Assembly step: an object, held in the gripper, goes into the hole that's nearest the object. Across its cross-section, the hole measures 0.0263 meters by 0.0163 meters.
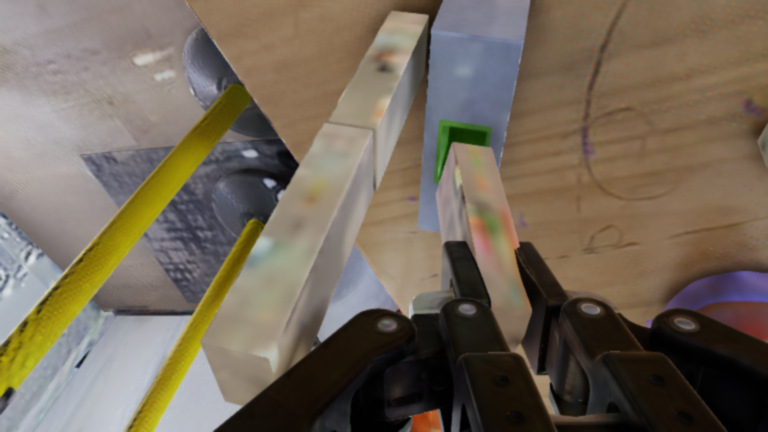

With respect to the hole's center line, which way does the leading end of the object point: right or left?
Left
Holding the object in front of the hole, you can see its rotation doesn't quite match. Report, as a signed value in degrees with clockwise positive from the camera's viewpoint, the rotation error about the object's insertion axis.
+10 degrees
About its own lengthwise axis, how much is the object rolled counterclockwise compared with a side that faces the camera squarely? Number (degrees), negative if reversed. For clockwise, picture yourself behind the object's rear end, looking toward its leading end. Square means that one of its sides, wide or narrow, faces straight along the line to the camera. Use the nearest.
-24
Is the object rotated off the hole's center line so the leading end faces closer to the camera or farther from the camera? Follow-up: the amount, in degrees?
Farther, 5 degrees
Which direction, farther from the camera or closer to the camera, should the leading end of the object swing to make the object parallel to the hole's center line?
Closer
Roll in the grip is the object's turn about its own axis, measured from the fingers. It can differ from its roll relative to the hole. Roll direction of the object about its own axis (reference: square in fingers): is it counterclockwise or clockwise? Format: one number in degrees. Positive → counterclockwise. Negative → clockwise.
-9
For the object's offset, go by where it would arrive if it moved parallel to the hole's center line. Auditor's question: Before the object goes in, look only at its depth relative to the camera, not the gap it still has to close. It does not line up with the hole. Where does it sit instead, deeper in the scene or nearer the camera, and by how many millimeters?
Deeper in the scene, 1.0 mm
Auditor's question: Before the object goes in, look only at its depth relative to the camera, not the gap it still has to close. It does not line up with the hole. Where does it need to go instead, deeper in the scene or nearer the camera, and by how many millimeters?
Nearer the camera, 1.0 mm
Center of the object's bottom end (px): (462, 171)
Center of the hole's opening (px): (461, 156)
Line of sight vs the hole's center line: 38 degrees
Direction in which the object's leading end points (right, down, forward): [0.00, -0.66, 0.75]
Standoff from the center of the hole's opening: 7.1 mm
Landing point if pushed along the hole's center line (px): (465, 159)
